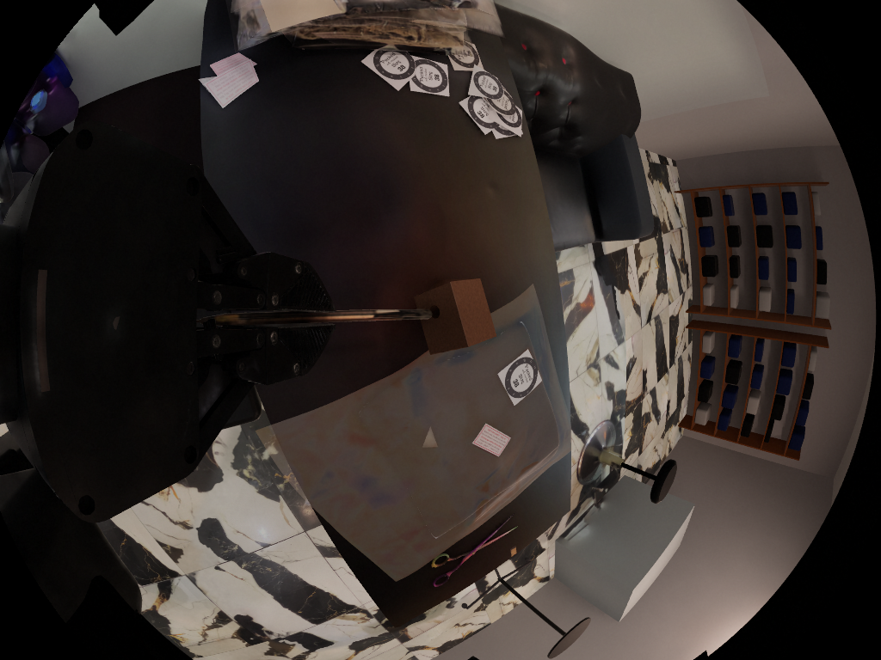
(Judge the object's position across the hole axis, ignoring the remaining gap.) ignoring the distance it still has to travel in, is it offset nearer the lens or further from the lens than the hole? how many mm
nearer the lens, 2.5 mm
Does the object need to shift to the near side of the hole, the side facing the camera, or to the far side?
far
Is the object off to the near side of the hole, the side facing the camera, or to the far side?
near
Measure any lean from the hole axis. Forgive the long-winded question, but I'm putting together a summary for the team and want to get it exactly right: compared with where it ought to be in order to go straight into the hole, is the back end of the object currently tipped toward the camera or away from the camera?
Away
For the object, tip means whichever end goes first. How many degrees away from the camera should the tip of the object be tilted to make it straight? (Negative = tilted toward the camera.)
7°
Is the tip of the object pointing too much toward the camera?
Yes
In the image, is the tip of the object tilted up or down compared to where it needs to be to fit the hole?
down
